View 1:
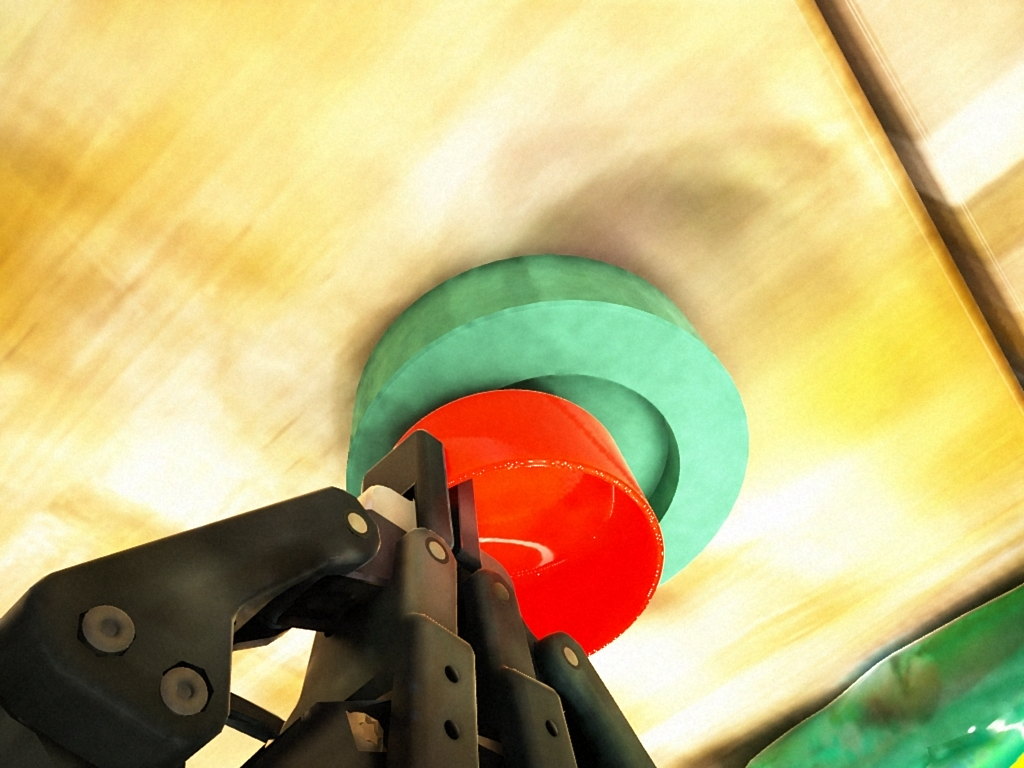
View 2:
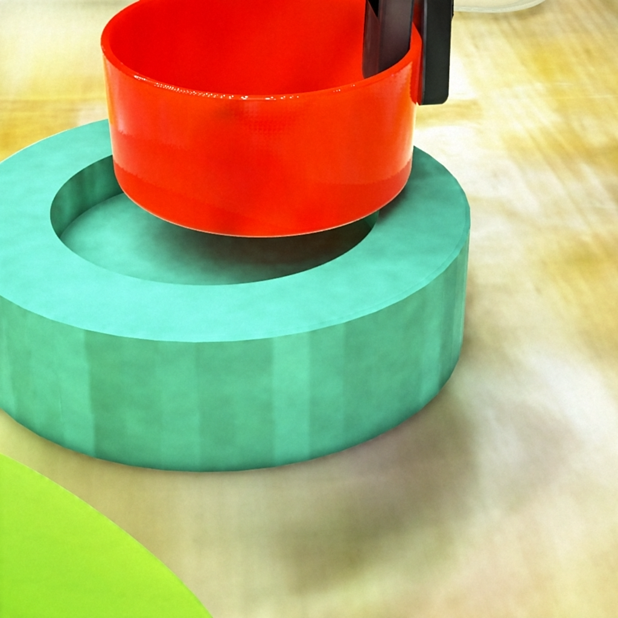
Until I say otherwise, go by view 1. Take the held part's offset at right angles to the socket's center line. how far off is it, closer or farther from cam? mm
closer, 5.2 mm

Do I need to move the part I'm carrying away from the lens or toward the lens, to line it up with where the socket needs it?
I need to move it away from the lens.

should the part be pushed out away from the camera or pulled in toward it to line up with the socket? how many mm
pushed out away from the camera, 5.2 mm

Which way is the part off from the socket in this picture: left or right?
left
